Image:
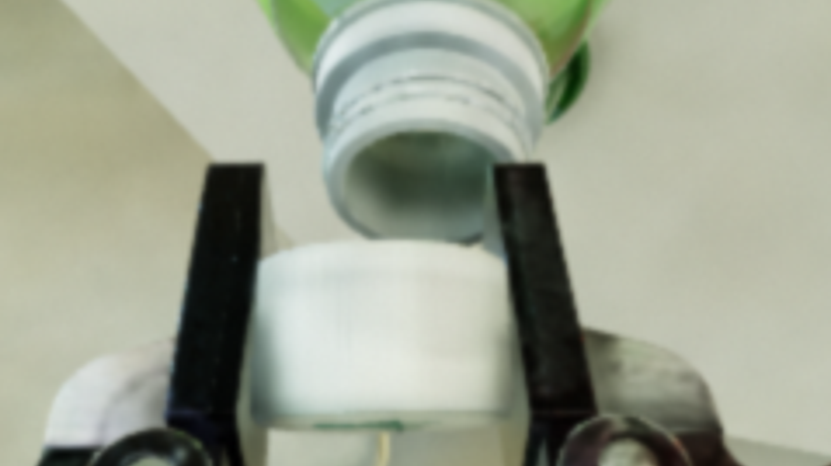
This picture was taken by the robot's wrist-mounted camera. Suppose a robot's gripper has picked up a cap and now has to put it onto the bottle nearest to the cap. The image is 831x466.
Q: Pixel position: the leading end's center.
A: [380, 270]

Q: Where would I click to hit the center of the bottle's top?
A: [426, 191]

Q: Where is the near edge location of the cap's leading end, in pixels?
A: [384, 235]

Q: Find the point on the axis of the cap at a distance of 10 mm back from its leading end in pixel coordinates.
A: [382, 358]

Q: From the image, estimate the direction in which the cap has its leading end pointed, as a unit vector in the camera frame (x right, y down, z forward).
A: [-0.02, -0.97, 0.23]

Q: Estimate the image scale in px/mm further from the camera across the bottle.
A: 5.4

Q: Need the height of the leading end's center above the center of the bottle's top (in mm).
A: 15.9

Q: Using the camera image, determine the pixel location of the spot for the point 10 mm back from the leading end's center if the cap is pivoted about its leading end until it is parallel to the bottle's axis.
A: [375, 344]

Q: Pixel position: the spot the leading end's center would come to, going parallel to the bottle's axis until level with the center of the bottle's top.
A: [388, 169]

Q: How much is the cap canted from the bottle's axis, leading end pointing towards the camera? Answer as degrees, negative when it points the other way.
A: 25

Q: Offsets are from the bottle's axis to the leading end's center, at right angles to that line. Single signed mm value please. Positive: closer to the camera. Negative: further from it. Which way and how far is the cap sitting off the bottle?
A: 3.7

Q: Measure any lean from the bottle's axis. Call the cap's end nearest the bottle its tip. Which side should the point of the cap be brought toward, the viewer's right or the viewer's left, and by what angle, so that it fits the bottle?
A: The viewer's right, 4°

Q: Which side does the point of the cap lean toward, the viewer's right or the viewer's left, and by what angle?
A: The viewer's left, 4°

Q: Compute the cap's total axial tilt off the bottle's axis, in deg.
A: 25
